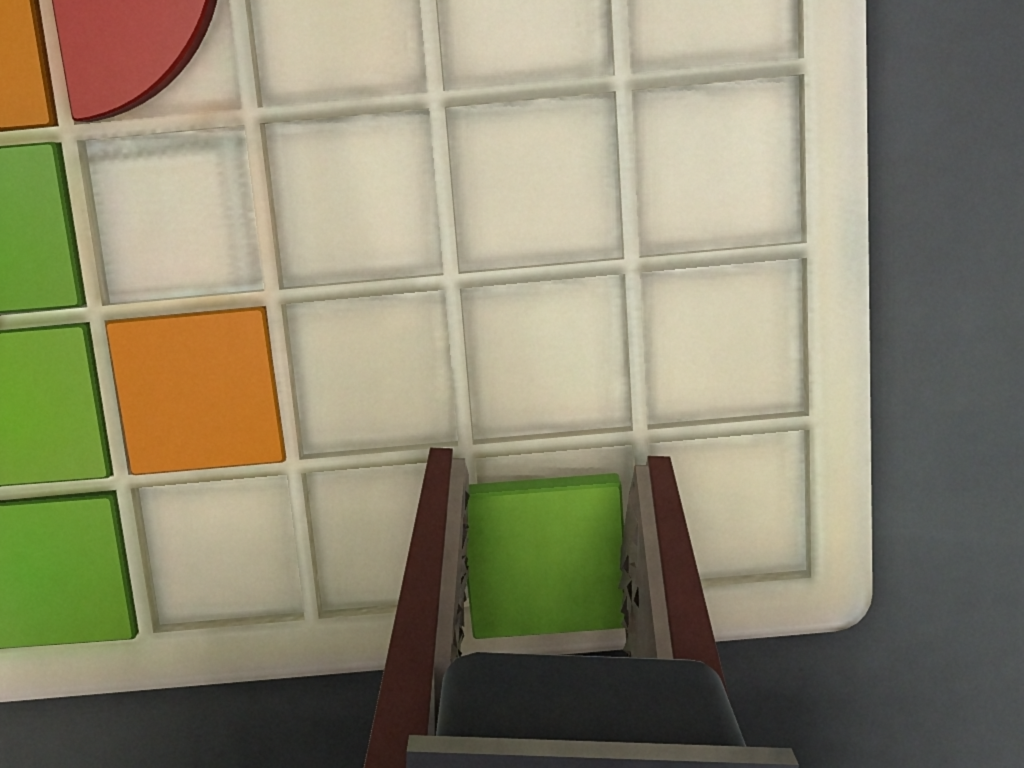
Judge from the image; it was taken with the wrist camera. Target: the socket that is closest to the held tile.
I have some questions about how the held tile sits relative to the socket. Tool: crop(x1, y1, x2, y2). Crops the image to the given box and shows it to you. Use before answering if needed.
crop(320, 320, 680, 680)
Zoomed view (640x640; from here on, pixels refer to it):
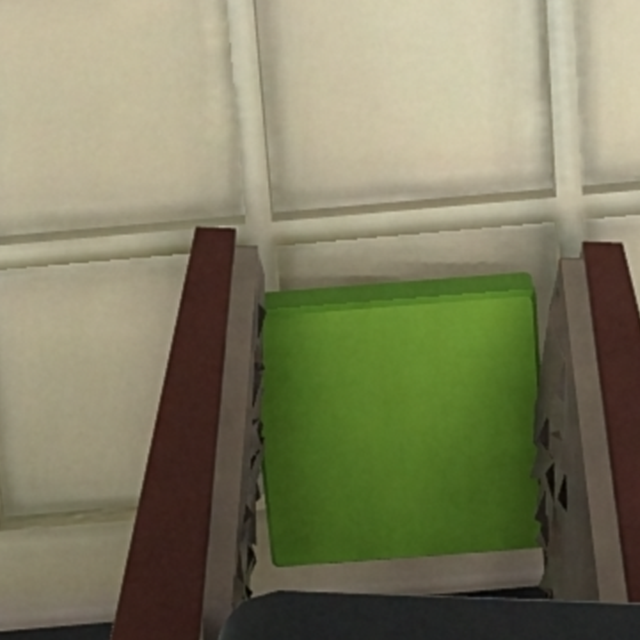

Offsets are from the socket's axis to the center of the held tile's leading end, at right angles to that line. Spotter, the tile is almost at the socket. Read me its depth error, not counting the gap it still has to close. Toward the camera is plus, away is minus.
-3.1 mm

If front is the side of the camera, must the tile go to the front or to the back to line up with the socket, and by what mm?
To the front, 3.1 mm.

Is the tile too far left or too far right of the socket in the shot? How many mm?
Left, 2.6 mm

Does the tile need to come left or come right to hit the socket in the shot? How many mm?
Right, 2.6 mm

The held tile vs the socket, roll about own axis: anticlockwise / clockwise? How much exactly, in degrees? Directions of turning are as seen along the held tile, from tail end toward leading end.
0.7° anticlockwise

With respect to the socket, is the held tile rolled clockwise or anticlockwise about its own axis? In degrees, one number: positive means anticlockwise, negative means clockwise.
0.7

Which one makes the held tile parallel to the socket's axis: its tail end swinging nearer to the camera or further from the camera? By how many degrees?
5.6° nearer

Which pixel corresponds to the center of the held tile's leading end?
[399, 411]

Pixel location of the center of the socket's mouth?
[424, 366]

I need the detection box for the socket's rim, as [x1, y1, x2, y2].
[271, 220, 572, 507]

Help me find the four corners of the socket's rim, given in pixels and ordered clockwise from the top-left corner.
[271, 240], [559, 220], [572, 489], [293, 507]

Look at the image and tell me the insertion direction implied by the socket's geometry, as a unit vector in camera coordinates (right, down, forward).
[0.01, -0.20, 0.98]

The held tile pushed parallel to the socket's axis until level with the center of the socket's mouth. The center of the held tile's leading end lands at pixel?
[398, 399]

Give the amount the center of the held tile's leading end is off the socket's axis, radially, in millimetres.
4.1
